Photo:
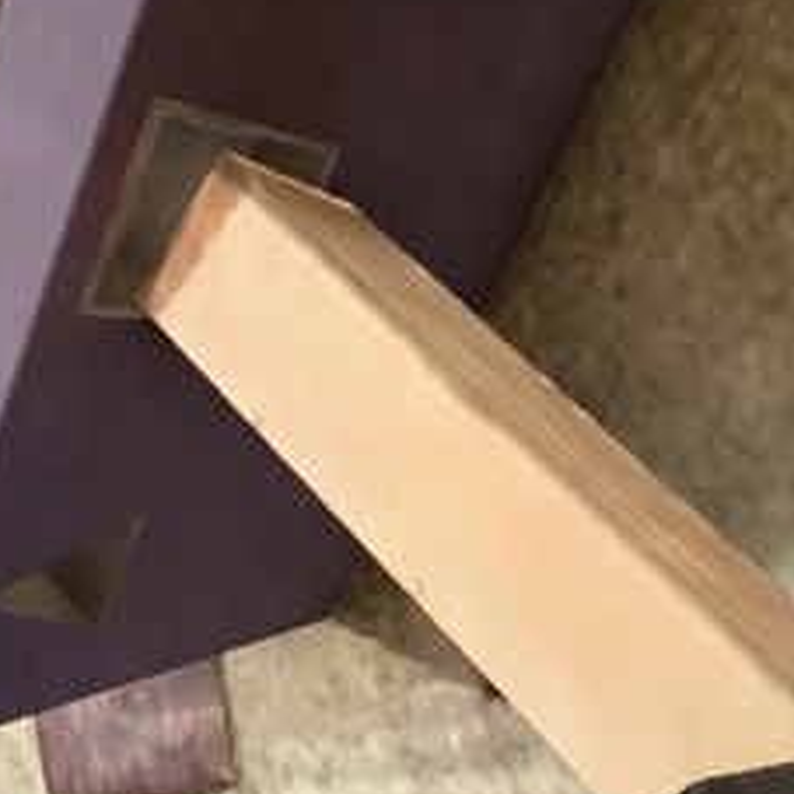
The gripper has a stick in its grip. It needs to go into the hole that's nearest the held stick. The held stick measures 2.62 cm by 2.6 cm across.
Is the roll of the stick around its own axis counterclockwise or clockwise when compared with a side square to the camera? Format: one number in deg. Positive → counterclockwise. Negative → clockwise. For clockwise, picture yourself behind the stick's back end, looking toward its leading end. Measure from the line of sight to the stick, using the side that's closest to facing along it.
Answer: 21

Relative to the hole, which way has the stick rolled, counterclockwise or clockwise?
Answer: Clockwise

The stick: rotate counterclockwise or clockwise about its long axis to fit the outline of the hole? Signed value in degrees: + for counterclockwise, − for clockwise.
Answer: 8

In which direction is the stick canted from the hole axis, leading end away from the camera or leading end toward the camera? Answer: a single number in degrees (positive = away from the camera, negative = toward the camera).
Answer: 2

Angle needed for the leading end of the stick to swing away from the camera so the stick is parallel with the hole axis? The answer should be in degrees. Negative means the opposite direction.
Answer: -2

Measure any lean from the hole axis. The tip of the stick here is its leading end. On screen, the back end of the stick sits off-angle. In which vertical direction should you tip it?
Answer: Up

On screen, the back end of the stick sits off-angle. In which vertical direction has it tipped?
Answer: Down

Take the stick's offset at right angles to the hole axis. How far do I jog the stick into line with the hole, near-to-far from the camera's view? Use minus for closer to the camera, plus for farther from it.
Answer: -2.9 mm

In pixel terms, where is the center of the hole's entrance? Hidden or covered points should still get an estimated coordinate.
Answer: (218, 225)

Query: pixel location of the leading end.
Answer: (249, 248)

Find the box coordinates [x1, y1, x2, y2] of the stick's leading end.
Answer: [134, 149, 351, 330]

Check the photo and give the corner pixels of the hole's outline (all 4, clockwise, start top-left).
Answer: (160, 109), (331, 154), (263, 315), (89, 306)

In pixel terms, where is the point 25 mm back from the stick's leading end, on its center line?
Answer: (344, 340)

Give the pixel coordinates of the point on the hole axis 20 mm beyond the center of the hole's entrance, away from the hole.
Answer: (302, 292)

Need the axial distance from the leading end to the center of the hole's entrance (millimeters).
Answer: 4.7

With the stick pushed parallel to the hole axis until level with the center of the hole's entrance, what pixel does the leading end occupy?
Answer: (230, 233)
